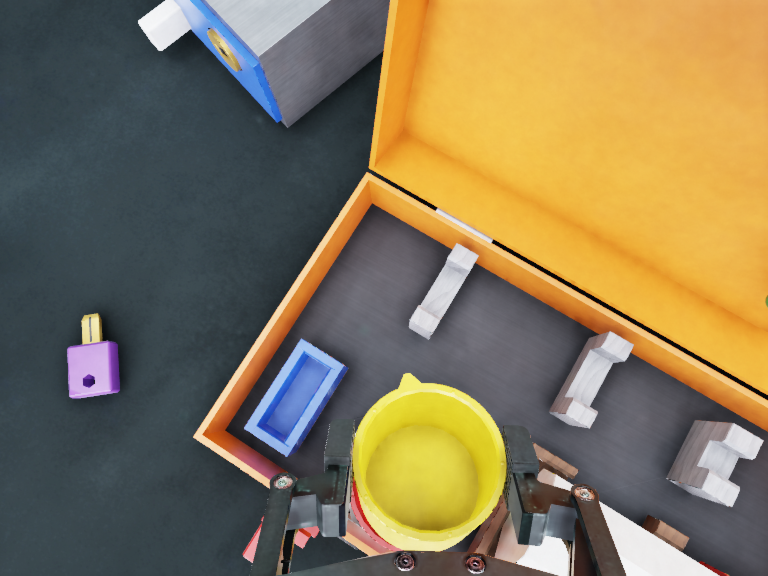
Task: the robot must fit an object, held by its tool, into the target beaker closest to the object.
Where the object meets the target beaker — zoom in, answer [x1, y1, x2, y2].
[260, 326, 510, 576]
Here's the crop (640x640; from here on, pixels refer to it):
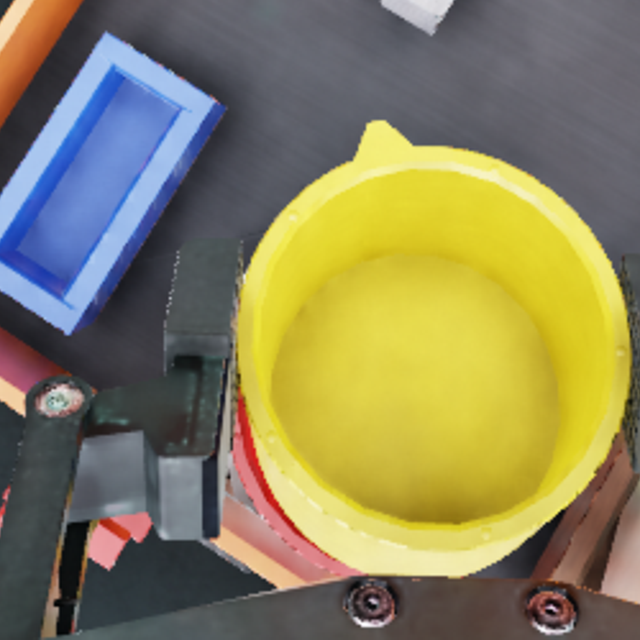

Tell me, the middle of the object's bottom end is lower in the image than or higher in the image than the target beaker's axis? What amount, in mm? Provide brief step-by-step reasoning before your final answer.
Leading end at (413, 402), target beaker at (398, 401)
Gap along the axis ≈ 18.5 mm
Pushed straight in, it lands at (408, 384)
Its miss has a component of 17.1 px up in the image
Scale that way ≈ 6.54 px/mm
Offset = 17.1 / 6.54 = 2.6 mm
Answer: Higher, 2.6 mm

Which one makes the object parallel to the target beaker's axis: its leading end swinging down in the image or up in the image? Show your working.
Leading end at (413, 402)
30 mm back along its center line: (426, 357)
If it were straight, that would be at (422, 438)
The difference has a component of 79.2 px up in the image
At about 8.22 px/mm, that's 79.2 / 8.22 = 9.6 mm
Its back end leans asin(9.6 / 30) = 19° that way, so its leading end points down in the image
Answer: Up
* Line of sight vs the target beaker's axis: 8 degrees
